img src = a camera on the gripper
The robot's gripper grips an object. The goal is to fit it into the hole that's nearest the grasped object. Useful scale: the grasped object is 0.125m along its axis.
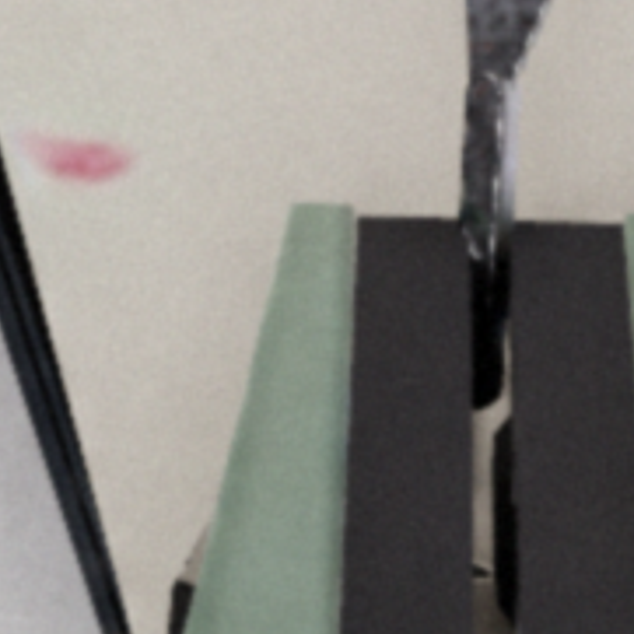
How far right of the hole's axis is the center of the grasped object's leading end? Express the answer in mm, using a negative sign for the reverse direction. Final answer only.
+0.1
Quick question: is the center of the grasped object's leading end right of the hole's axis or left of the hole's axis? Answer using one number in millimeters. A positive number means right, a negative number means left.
+0.1
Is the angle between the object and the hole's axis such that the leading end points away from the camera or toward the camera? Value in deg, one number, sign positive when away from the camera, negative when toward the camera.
+2
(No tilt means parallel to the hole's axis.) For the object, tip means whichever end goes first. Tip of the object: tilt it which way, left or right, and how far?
4° to the left
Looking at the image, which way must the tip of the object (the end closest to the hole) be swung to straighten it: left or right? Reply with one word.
left
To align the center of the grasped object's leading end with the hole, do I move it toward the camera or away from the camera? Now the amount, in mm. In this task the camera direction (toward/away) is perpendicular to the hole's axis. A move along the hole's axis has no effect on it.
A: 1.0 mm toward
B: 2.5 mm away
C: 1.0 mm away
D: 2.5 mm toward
D
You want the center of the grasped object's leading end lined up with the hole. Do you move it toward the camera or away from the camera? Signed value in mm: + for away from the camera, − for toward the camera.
-2.5
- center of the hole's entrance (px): (452, 568)
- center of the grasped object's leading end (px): (474, 409)
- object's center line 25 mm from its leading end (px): (495, 40)
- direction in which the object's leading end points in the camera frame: [-0.01, 0.95, 0.33]
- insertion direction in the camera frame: [-0.08, 0.95, 0.31]
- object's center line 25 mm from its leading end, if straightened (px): (522, 40)
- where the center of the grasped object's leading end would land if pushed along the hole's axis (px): (455, 556)
